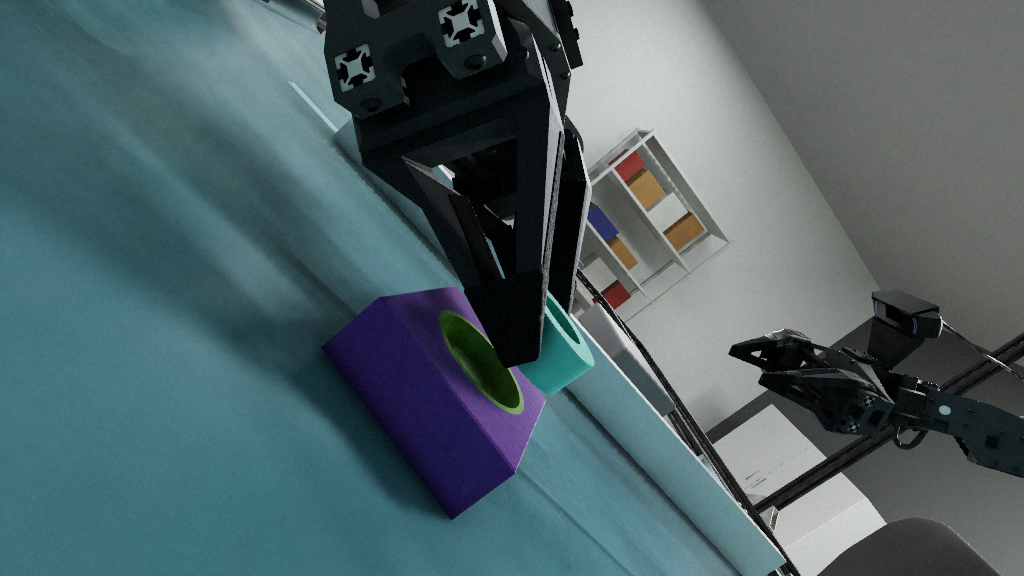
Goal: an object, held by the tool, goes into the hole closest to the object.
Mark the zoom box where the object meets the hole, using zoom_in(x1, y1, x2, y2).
zoom_in(400, 240, 650, 490)
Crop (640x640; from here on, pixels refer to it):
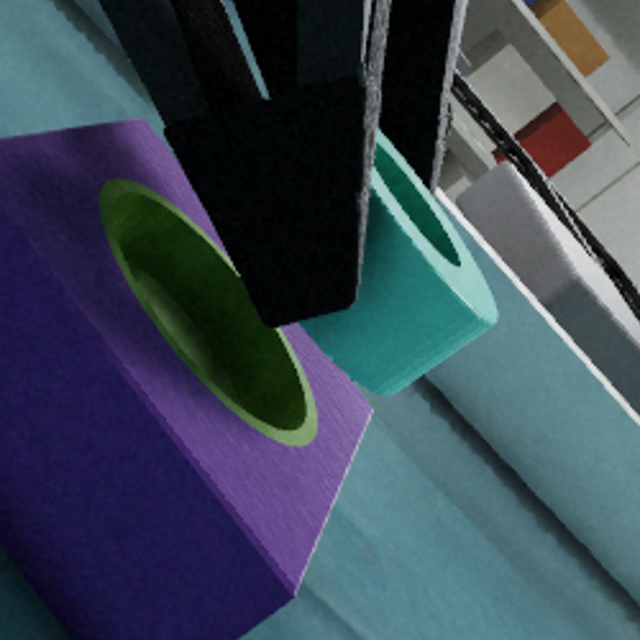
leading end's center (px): [308, 273]
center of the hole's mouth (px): [212, 307]
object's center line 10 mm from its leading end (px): [361, 234]
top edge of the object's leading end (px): [223, 156]
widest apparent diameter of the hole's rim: 295 px
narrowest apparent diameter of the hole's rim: 89 px
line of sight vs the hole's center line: 72.5°
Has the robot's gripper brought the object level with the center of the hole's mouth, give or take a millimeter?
no
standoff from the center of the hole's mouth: 15.3 mm
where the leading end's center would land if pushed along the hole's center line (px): [230, 335]
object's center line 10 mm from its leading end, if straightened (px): [360, 232]
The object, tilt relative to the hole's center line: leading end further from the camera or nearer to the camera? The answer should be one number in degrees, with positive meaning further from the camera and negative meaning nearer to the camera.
0.9
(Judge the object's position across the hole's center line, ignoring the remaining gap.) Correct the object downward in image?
No
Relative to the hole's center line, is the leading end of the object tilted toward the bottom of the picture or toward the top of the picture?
up
